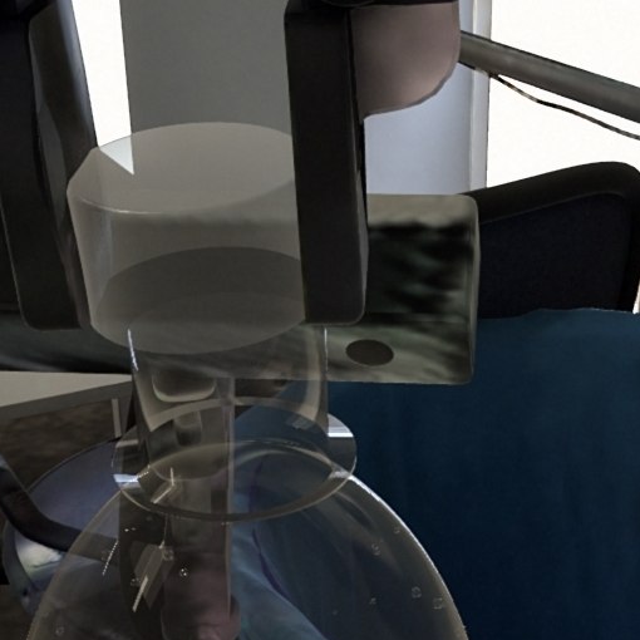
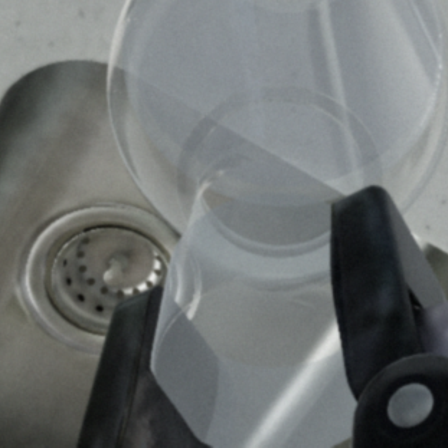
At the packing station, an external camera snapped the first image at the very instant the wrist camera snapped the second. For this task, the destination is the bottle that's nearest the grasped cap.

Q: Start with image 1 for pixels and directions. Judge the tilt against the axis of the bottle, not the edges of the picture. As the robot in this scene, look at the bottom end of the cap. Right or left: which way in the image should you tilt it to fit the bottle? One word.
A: left
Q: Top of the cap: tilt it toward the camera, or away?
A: Away
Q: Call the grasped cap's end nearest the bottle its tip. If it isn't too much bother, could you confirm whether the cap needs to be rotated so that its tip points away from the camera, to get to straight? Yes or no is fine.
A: No
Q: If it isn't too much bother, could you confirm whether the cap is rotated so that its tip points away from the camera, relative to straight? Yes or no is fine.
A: Yes
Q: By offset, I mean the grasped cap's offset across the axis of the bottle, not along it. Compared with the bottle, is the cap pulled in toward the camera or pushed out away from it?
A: Pulled in
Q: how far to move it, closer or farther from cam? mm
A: farther, 2.9 mm
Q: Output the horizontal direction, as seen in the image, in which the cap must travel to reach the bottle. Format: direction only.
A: right
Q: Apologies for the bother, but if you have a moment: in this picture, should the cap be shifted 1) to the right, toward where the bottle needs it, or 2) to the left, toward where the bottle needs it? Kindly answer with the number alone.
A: 1
